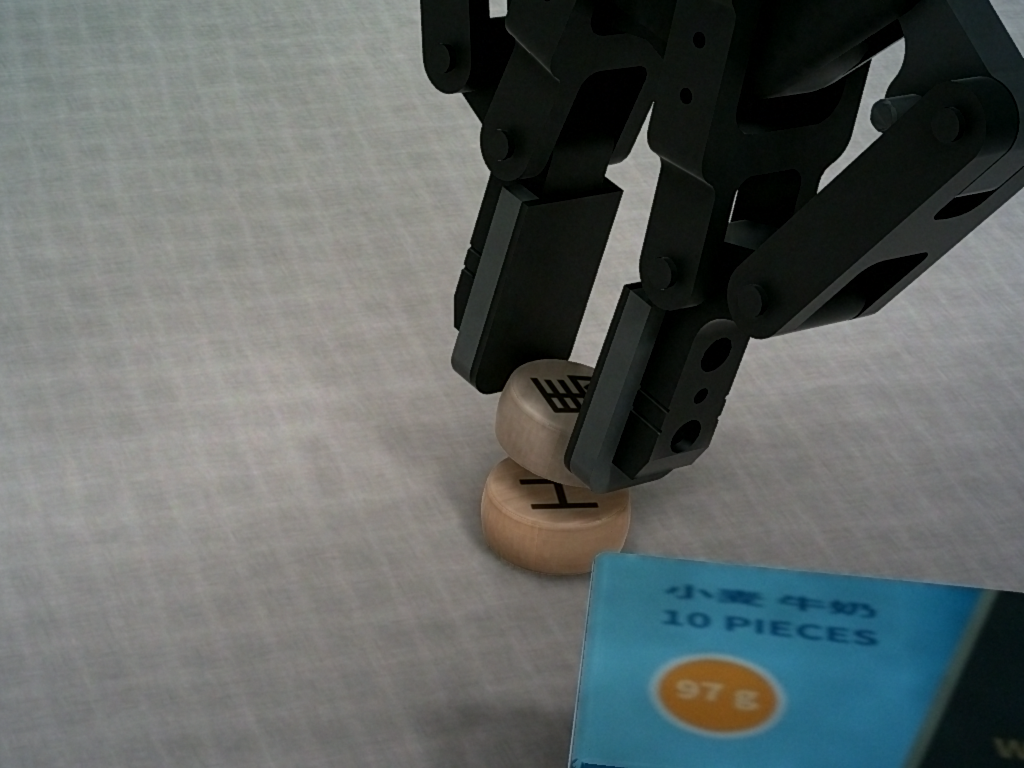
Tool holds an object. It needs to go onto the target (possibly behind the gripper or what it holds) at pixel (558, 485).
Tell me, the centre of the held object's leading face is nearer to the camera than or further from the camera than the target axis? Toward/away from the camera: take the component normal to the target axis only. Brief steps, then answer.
Lower end at (561, 447), target at (558, 485)
Gap along the axis ≈ 4.2 mm
Pushed straight on, it lands at (559, 468)
Its miss has a component of 16.7 px further from the camera
Scale that way ≈ 3.25 px/mm
Offset = 16.7 / 3.25 = 5.1 mm
=> Further

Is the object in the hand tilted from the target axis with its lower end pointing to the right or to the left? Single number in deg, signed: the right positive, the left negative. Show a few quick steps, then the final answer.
Lower end at (561, 447)
10 mm back along its center line: (578, 399)
If it were straight, that would be at (566, 398)
The difference has a component of 12.1 px to the right
At about 5.96 px/mm, that's 12.1 / 5.96 = 2.0 mm
Its back end leans asin(2.0 / 10) = 12° that way, so its lower end points to the left
=> -12

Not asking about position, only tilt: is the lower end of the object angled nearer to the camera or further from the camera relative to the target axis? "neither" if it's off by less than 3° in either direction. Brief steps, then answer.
Lower end at (561, 447)
10 mm back along its center line: (578, 399)
If it were straight, that would be at (566, 398)
The difference has a component of 1.0 px further from the camera
At about 3.15 px/mm, that's 1.0 / 3.15 = 0.3 mm
Its back end leans asin(0.3 / 10) = 2° that way, so its lower end points nearer to the camera
=> neither
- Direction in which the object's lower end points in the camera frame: [-0.27, 0.83, 0.49]
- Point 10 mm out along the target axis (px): (563, 435)
